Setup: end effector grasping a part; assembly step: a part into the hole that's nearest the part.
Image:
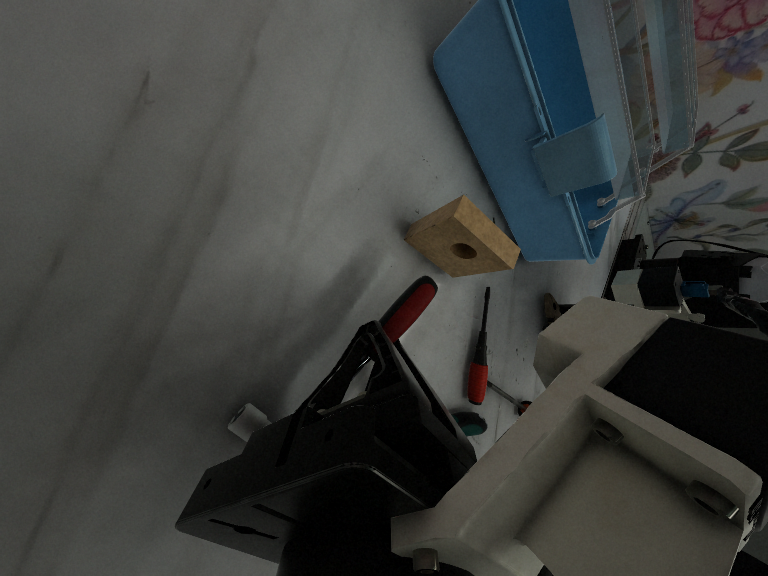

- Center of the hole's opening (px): (463, 251)
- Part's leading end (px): (431, 280)
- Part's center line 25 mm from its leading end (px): (408, 305)
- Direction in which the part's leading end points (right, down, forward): [0.68, -0.69, 0.24]
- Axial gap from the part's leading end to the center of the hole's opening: 34 mm
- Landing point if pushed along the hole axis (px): (449, 242)
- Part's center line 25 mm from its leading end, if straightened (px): (417, 311)
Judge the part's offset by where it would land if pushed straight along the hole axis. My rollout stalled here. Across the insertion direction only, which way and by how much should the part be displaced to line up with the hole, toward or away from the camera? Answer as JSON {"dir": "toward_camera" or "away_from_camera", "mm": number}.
{"dir": "away_from_camera", "mm": 5}
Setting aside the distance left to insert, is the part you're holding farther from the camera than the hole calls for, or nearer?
Nearer
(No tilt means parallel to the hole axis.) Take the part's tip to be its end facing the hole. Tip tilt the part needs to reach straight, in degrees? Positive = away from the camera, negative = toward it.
-2°
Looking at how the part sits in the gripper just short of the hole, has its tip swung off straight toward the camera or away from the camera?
Its tip has swung 2° away from the camera.
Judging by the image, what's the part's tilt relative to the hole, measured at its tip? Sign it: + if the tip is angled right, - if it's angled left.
16°
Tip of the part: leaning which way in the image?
Right
